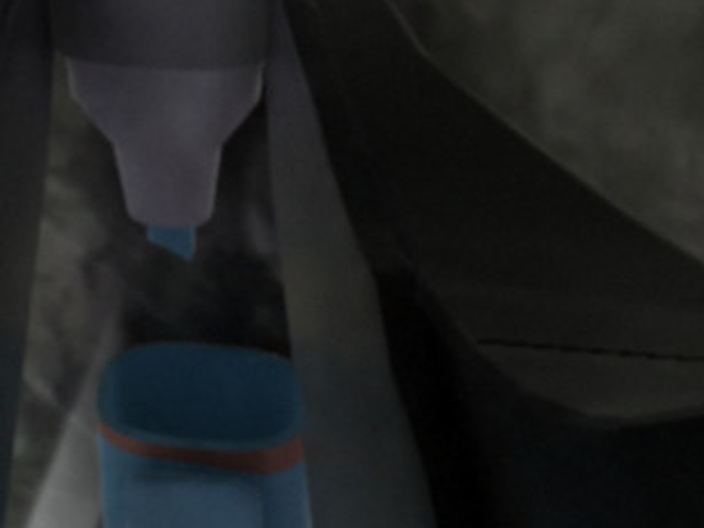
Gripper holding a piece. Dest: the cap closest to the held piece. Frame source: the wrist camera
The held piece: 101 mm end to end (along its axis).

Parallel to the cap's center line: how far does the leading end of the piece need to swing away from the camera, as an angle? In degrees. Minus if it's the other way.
-3
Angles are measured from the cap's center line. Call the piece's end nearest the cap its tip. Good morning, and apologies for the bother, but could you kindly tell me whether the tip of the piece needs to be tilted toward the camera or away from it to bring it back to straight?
Toward
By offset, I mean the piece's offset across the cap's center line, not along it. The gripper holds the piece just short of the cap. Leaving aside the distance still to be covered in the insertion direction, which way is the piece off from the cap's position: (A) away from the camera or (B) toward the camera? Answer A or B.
B
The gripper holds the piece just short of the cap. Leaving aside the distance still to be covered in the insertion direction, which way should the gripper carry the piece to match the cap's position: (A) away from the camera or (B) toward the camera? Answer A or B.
A
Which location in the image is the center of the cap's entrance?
(203, 393)
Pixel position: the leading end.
(180, 254)
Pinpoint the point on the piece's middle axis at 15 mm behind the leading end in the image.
(176, 134)
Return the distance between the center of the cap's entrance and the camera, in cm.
18.6 cm
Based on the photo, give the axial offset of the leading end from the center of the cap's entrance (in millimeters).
21
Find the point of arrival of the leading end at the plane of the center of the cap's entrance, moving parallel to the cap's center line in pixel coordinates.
(186, 415)
